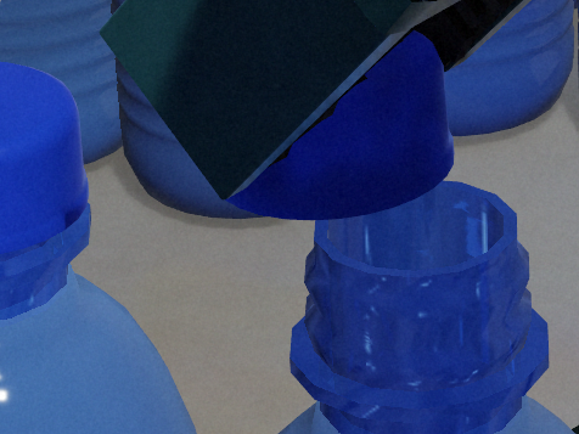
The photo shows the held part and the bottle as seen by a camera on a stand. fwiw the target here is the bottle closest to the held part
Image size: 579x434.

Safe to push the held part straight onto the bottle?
No. Tilt the held part's top 3° to the right and 2° nearer to the camera, pivoting on its bottom. Move the held part 9.5 mm to the right and 10.7 mm nearer to the camera. Then guide it straight on.
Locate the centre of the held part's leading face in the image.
[333, 165]
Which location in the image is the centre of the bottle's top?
[415, 226]
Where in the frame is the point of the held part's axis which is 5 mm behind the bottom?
[329, 127]
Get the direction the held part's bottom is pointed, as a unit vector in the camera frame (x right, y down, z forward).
[0.08, 0.88, 0.46]
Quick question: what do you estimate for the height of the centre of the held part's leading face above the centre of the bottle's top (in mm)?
2.8 mm
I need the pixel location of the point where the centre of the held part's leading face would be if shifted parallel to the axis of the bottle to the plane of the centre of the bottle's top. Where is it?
[334, 186]
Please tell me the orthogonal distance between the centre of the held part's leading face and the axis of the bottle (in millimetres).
14.3 mm
